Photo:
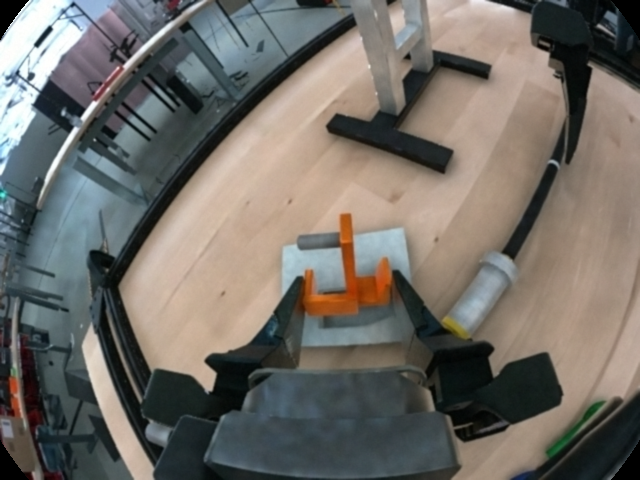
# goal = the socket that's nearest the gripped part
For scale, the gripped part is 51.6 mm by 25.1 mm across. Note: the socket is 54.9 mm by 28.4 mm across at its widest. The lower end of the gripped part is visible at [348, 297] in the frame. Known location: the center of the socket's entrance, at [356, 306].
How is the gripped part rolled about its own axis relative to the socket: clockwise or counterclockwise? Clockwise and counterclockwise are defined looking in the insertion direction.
Counterclockwise
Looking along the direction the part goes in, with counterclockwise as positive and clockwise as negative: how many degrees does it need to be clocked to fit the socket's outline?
-2°
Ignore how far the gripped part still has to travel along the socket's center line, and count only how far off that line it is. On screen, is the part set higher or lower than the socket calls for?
higher
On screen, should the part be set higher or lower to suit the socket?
lower
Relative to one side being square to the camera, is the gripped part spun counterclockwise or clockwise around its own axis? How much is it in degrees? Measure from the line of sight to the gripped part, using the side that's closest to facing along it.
4° clockwise
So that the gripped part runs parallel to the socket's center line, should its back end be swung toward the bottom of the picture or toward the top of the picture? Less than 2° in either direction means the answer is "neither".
Down
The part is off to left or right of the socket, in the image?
Left
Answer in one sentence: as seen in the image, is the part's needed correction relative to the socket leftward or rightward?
Its needed correction is rightward.
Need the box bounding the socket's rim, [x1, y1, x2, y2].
[317, 281, 396, 328]
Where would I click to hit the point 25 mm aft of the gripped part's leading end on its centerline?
[345, 275]
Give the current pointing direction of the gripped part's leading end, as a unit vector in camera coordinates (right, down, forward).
[0.14, 0.69, 0.71]
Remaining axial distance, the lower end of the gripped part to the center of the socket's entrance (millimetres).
Hard to tell from nearly end-on: probably 0 to 15 mm. A side view would help.
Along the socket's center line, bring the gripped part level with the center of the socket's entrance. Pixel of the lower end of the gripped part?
[351, 299]
